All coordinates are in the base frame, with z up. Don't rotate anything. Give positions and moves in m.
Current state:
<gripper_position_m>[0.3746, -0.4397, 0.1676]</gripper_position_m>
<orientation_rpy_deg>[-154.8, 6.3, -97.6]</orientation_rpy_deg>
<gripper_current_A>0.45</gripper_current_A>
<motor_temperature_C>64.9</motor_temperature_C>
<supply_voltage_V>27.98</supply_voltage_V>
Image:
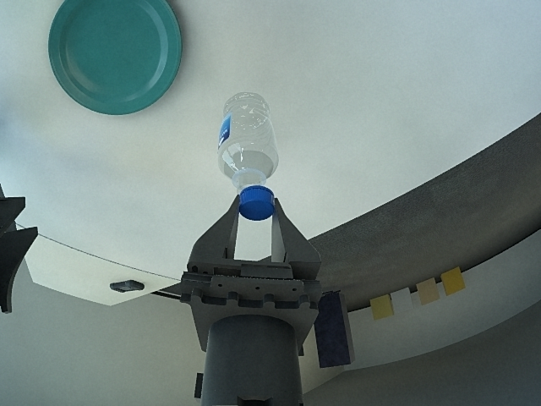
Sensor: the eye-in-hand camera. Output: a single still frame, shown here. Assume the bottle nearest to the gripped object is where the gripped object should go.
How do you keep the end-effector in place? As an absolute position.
[0.3746, -0.4397, 0.1676]
